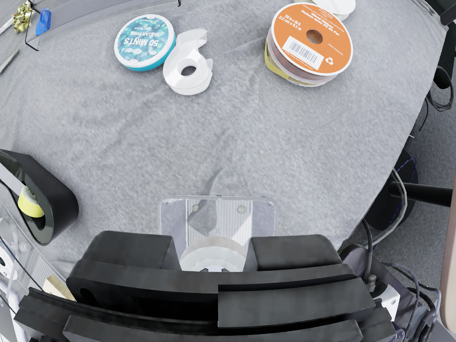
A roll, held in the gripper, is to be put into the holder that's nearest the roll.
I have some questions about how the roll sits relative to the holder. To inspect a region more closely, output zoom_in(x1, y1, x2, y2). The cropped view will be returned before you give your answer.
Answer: zoom_in(60, 102, 300, 342)
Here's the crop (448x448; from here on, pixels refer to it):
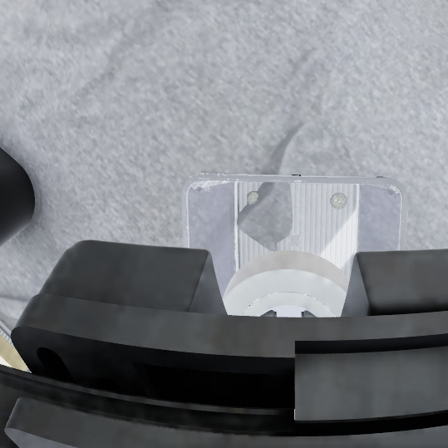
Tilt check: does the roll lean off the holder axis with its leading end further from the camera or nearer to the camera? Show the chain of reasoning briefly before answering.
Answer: Leading end at (290, 310)
10 mm back along its center line: (289, 323)
If it were straight, that would be at (289, 321)
The difference has a component of 1.6 px further from the camera
At about 2.27 px/mm, that's 1.6 / 2.27 = 0.7 mm
Its tail end leans asin(0.7 / 10) = 4° that way, so its leading end points nearer to the camera
Answer: Nearer
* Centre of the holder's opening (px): (292, 285)
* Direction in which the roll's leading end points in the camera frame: [-0.01, -0.10, 0.99]
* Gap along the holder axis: 24.7 mm
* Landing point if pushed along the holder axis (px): (292, 286)
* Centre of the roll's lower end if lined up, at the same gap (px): (291, 309)
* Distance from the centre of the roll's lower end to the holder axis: 0.5 mm
